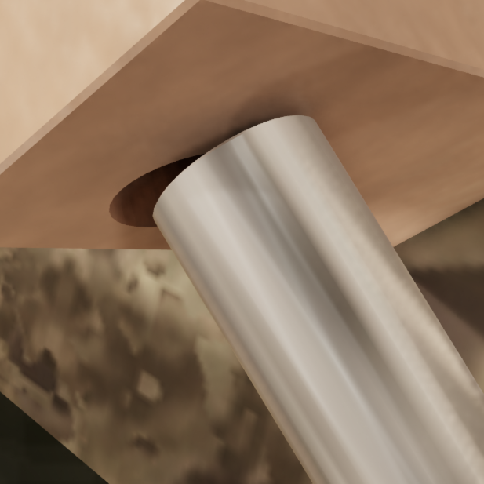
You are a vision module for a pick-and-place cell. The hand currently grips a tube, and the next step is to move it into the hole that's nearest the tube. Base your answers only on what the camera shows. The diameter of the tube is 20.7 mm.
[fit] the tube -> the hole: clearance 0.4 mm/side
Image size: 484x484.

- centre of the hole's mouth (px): (195, 190)
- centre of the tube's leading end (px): (234, 169)
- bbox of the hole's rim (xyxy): [109, 149, 278, 227]
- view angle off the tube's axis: 72.6°
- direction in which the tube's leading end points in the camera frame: [-0.50, -0.78, 0.37]
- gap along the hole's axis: 3.4 mm
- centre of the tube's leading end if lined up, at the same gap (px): (202, 215)
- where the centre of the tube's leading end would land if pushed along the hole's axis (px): (226, 142)
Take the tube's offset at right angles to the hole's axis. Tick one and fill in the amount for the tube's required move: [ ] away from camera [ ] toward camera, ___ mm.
Away from camera, 11.7 mm
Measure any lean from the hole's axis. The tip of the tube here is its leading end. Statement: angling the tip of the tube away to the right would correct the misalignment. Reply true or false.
true
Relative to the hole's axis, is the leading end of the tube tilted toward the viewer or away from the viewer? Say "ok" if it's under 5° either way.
ok
